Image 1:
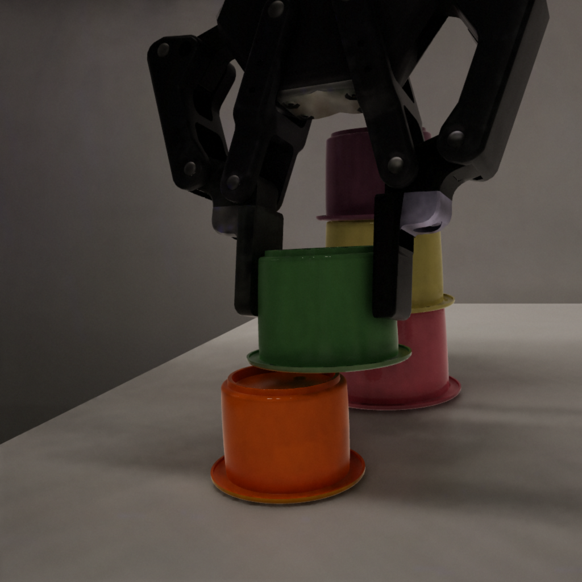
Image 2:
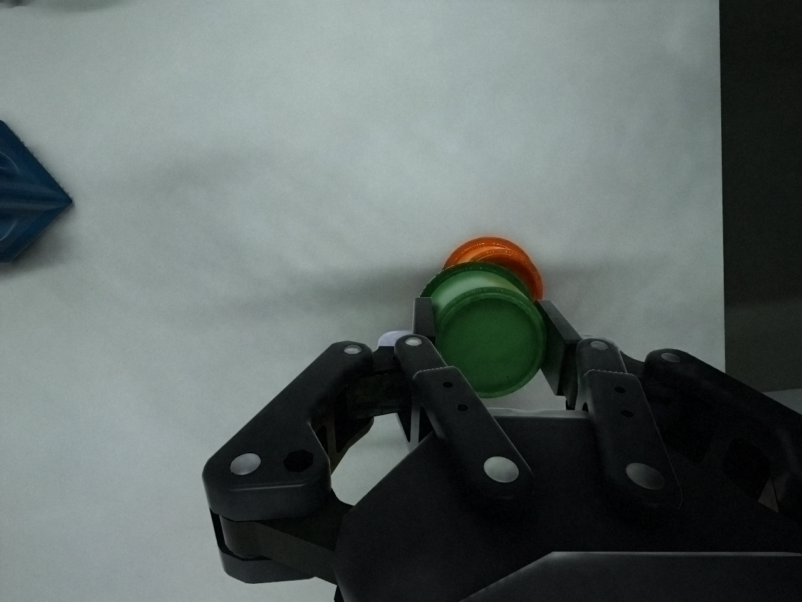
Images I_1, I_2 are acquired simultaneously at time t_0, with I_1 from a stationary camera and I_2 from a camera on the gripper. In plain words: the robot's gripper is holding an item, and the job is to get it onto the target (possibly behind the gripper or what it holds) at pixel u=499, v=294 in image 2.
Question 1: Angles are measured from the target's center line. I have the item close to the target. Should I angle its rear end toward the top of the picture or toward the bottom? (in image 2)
Top
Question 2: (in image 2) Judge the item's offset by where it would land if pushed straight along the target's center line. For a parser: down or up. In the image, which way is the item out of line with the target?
down
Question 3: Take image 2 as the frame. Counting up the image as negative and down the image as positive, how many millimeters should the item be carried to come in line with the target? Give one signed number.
-11.8 mm
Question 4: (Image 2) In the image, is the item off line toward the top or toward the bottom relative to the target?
Toward the bottom
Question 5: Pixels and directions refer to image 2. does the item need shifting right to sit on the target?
yes
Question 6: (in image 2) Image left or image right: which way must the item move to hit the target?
Image right
